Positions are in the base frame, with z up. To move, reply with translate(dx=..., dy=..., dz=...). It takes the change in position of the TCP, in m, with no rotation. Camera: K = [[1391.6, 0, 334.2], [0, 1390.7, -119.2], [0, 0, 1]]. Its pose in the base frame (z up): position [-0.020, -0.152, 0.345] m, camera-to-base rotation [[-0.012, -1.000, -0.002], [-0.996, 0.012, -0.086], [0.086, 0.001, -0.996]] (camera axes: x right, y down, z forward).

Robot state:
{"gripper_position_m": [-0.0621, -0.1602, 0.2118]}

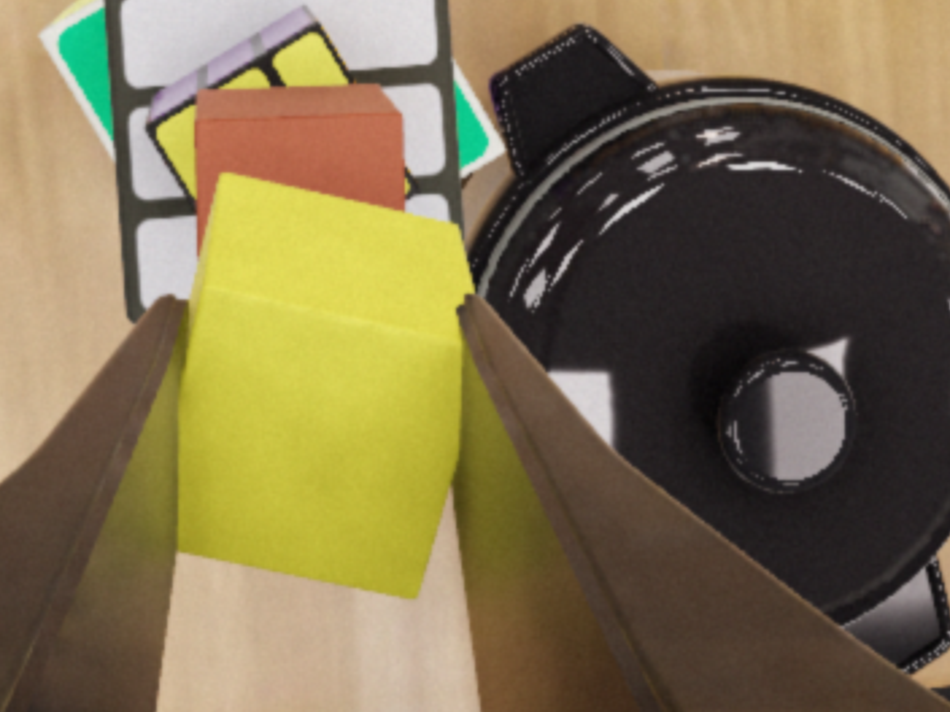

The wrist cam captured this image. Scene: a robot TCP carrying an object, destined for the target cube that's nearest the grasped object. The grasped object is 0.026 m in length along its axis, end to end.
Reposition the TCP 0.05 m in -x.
translate(dx=-0.0500, dy=0.0000, dz=0.0000)
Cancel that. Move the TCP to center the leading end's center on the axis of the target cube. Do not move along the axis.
translate(dx=0.0034, dy=-0.0005, dz=0.0000)
